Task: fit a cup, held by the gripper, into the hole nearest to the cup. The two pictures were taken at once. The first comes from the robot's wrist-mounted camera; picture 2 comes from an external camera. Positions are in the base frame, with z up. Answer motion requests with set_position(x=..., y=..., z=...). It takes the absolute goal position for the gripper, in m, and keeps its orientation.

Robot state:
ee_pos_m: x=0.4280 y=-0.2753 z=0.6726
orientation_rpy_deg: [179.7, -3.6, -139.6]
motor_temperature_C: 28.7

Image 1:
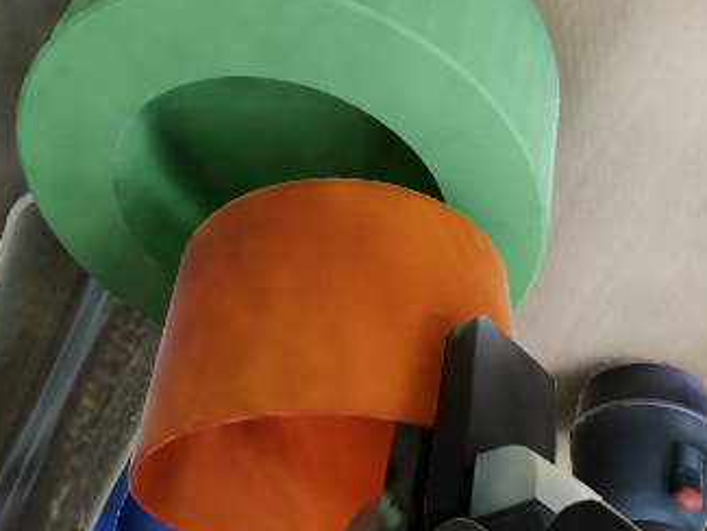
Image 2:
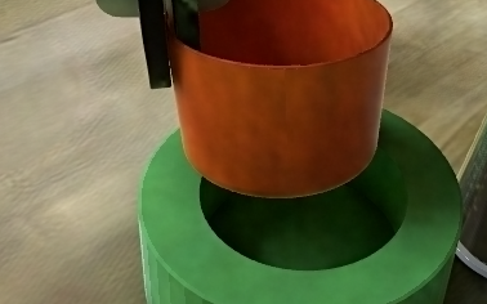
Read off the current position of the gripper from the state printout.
x=0.4280 y=-0.2753 z=0.6726
